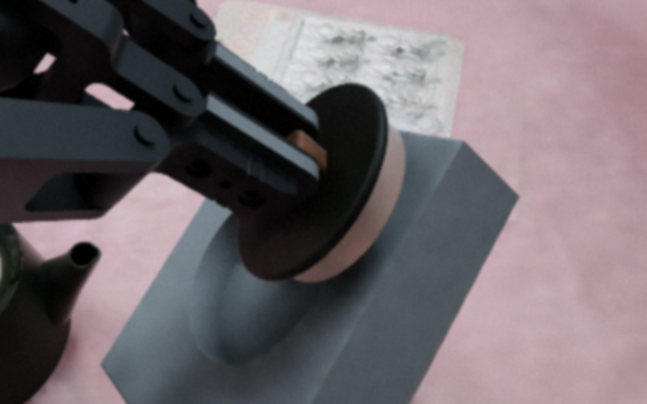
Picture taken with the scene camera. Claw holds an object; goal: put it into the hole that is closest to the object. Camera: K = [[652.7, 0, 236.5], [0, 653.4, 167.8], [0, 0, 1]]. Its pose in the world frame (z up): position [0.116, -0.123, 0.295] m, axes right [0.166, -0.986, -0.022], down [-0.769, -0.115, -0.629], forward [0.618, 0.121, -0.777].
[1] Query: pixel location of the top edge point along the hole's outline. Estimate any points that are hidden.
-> [315, 180]

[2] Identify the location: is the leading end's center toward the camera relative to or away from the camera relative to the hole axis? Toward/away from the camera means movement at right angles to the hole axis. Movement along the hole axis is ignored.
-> toward

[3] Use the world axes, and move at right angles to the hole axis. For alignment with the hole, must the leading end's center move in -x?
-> yes

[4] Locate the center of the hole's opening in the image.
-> [257, 264]

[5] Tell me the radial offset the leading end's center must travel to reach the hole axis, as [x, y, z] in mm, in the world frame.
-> [-6.0, 27.2, -26.8]

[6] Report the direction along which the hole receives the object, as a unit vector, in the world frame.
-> [0.02, -0.70, -0.71]

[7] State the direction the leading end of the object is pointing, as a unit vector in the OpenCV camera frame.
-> [0.80, 0.46, 0.39]

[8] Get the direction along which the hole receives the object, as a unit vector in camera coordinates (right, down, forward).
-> [0.71, 0.52, 0.48]

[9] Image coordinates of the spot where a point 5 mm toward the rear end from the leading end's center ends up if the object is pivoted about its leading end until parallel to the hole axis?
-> [326, 190]

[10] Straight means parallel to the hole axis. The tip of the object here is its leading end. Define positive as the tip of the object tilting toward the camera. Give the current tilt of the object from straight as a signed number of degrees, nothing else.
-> 6

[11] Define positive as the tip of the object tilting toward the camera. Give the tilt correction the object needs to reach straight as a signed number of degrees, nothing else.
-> -6

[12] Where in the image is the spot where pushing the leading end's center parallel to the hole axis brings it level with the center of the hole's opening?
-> [353, 210]

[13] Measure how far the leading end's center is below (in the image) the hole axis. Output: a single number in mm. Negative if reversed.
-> -30.1

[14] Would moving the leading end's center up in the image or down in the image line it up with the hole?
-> down

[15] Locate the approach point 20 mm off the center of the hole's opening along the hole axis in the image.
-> [212, 234]

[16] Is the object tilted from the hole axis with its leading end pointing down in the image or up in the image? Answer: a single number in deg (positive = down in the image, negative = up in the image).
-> -5

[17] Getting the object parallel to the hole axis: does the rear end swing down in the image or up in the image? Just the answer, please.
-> up

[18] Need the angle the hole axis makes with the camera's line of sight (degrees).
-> 55

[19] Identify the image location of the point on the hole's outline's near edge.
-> [308, 309]

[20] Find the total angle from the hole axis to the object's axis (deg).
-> 8
